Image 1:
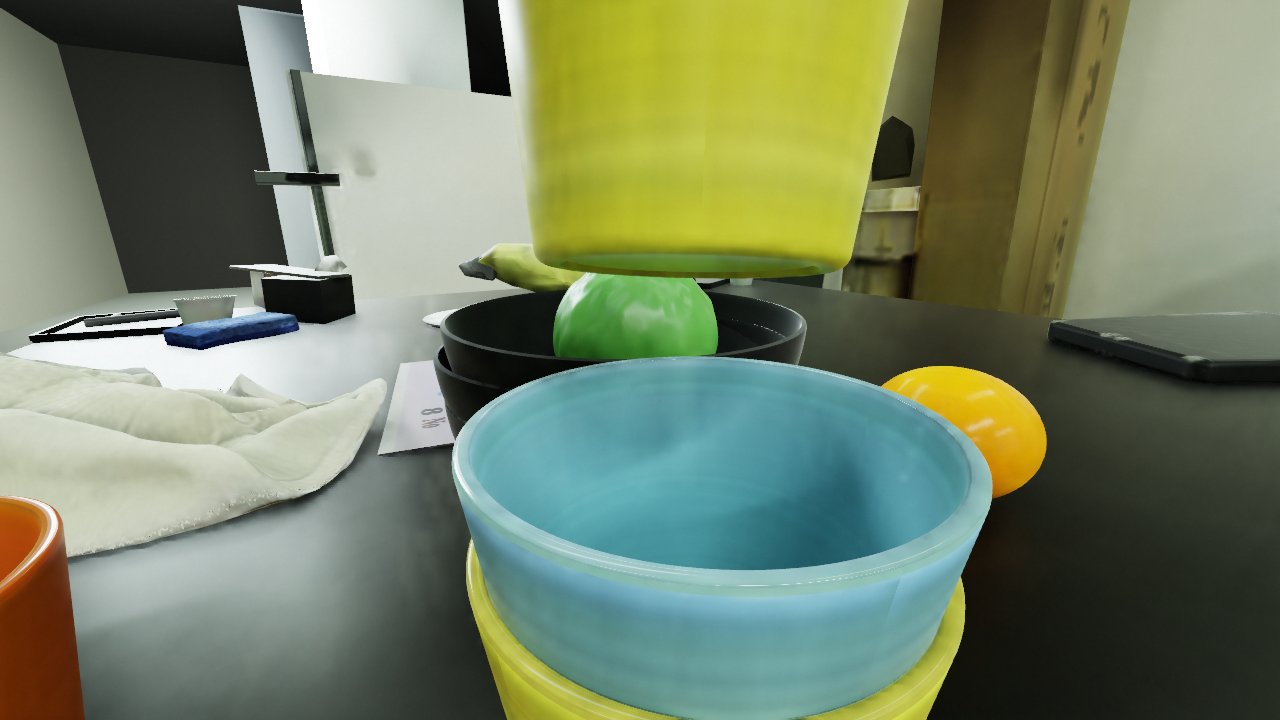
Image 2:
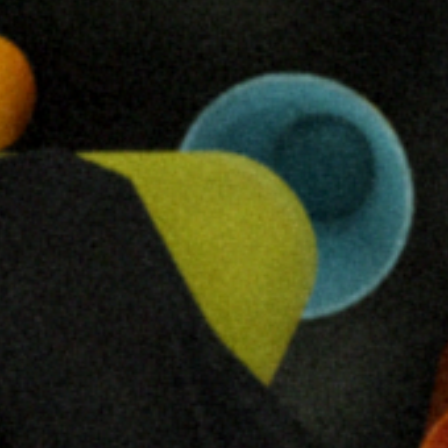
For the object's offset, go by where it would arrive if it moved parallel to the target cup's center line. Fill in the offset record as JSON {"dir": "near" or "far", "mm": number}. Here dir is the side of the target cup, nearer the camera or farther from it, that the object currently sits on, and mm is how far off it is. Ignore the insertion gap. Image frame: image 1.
{"dir": "far", "mm": 15.2}
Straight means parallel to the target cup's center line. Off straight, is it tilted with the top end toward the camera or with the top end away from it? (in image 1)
Top away
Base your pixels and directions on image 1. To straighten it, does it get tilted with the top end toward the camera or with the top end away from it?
Top toward
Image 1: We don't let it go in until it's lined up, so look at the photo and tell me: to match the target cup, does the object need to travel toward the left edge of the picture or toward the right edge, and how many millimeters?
Toward the right edge, 3.4 mm
